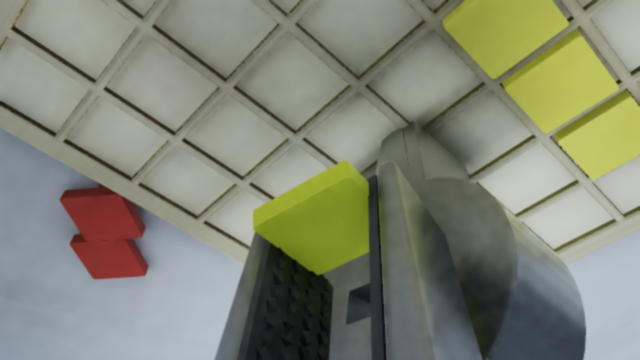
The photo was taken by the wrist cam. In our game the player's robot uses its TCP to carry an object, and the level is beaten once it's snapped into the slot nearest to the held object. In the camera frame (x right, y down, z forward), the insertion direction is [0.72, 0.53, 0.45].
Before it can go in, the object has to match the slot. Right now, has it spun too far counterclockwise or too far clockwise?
counterclockwise

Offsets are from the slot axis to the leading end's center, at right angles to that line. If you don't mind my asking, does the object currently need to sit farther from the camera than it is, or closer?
farther

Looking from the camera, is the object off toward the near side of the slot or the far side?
Near side

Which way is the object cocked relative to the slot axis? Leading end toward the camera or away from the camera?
Away

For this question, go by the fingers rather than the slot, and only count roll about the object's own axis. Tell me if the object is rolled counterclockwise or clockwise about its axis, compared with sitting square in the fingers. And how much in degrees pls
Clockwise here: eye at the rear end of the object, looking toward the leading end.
Counterclockwise, 1°
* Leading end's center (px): (358, 248)
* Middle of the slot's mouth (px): (389, 292)
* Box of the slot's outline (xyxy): [345, 255, 438, 325]
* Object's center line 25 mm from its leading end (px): (297, 194)
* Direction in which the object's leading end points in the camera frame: [0.56, 0.53, 0.63]
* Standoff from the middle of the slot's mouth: 17.2 mm
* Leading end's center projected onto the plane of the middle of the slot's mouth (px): (405, 279)
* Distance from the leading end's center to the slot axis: 5.5 mm
